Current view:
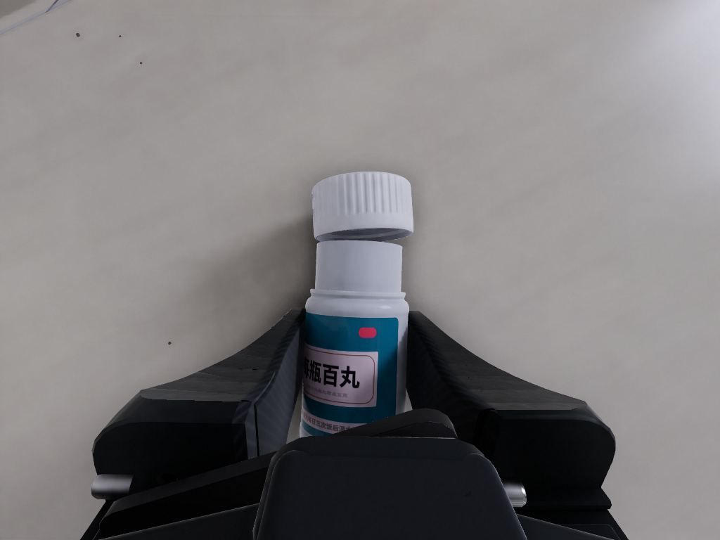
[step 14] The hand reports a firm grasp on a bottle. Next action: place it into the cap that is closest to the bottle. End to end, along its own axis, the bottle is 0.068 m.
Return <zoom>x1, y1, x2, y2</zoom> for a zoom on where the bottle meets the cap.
<zoom>230, 110, 560, 440</zoom>
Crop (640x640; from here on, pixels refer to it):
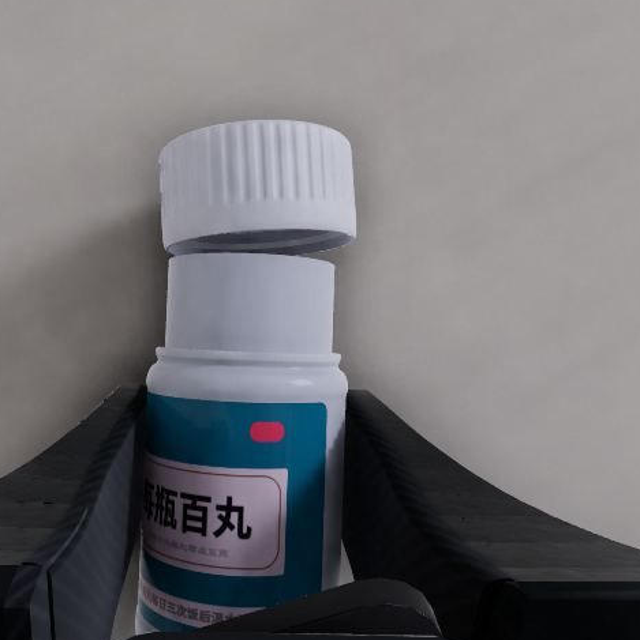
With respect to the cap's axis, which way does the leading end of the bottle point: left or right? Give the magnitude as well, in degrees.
Right, 5°
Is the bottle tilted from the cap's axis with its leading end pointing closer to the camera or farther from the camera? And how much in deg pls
0°
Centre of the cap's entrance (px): [260, 245]
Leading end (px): [251, 264]
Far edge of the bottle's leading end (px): [252, 272]
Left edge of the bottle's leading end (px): [169, 261]
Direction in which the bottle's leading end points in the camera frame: [0.04, -1.00, 0.04]
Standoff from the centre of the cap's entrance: 3 mm
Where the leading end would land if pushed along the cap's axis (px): [250, 246]
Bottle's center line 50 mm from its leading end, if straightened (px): [267, 538]
